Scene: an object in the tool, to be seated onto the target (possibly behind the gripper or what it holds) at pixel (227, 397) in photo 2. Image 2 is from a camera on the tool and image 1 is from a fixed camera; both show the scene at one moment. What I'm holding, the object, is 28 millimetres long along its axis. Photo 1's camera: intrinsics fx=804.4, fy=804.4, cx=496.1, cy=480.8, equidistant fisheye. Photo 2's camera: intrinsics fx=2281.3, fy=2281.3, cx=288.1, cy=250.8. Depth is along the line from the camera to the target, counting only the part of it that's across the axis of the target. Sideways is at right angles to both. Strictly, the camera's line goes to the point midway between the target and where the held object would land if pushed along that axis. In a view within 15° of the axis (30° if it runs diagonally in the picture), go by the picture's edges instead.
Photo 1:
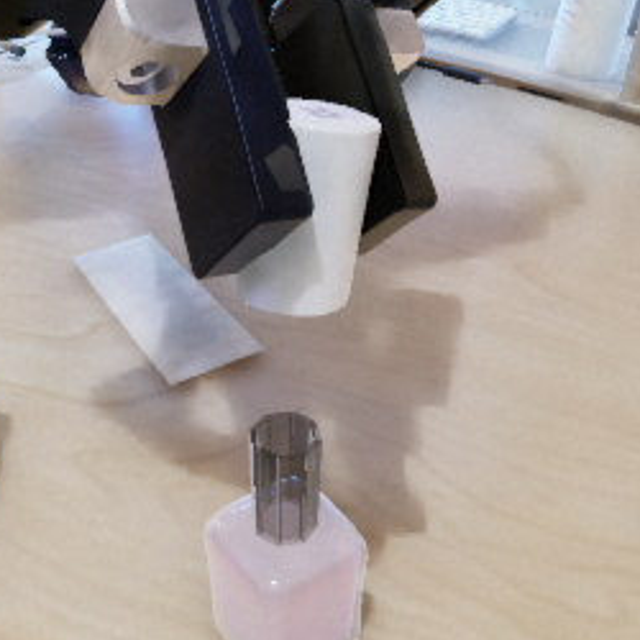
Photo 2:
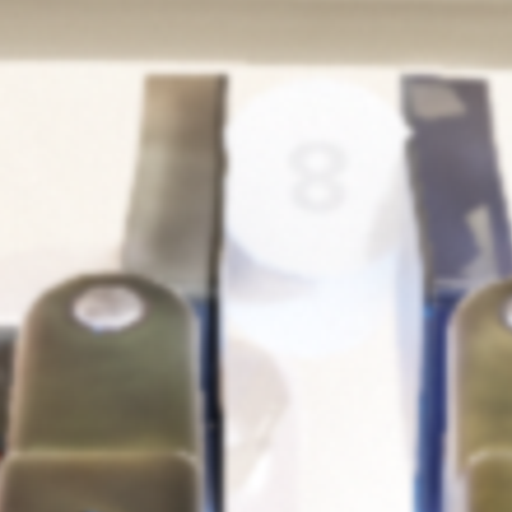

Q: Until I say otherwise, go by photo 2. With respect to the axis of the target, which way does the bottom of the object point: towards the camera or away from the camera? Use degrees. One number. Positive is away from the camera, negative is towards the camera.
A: 7
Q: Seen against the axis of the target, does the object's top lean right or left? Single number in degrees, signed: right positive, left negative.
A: -6
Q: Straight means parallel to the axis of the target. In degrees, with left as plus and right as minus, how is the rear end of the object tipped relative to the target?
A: +6°
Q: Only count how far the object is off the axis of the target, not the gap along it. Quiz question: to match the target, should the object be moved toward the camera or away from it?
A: Toward it
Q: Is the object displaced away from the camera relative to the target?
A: Yes
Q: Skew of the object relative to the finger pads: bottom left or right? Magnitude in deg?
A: 0°
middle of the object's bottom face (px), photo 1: [290, 290]
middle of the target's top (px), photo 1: [285, 435]
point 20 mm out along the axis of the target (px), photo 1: [287, 346]
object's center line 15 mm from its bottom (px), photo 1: [305, 196]
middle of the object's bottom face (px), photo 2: [309, 262]
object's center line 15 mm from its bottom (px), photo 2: [313, 218]
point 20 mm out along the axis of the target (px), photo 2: [256, 345]
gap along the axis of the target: 34.1 mm
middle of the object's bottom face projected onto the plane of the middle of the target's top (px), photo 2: [253, 361]
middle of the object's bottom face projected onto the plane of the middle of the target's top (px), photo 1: [285, 454]
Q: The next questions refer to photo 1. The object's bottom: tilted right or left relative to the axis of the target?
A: left
